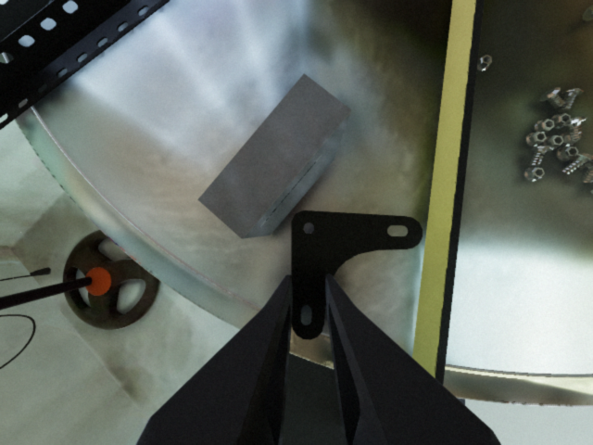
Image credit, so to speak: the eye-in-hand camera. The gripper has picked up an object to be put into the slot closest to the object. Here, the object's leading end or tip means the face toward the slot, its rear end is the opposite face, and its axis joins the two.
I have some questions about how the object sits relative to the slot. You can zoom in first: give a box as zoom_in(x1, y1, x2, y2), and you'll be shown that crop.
zoom_in(210, 100, 440, 330)
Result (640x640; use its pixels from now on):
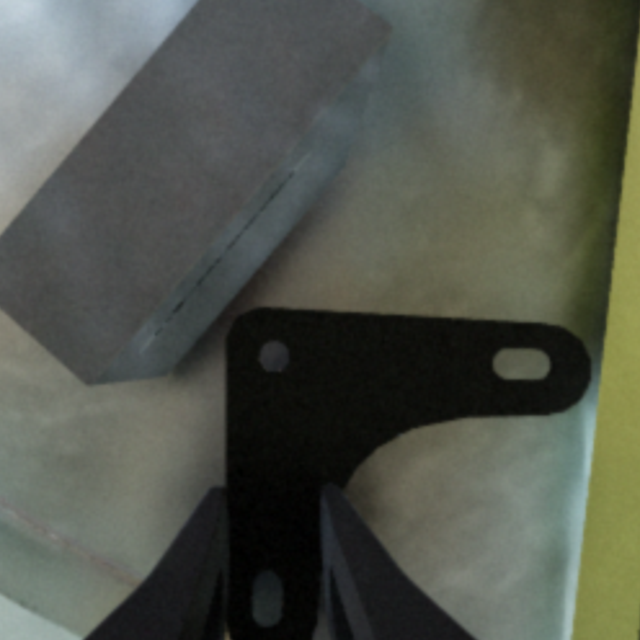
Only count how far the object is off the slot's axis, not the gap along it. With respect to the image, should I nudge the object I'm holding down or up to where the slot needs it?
up
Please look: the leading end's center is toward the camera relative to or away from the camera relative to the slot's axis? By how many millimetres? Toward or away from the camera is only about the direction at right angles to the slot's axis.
Unclear from this view: somewhere between 7.0 mm toward and 5.0 mm away. I'd look again from closer, or from another side.
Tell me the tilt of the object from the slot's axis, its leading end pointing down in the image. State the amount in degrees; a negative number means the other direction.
-6
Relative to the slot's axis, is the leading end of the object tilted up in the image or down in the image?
Up
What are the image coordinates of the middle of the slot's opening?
(224, 253)
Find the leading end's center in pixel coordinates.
(237, 316)
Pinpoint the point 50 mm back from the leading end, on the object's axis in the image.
(403, 493)
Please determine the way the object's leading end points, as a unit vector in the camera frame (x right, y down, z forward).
[-0.68, -0.73, 0.05]
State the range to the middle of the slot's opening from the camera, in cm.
11.4 cm
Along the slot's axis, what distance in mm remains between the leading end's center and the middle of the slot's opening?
10.9 mm
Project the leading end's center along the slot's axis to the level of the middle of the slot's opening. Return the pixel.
(198, 283)
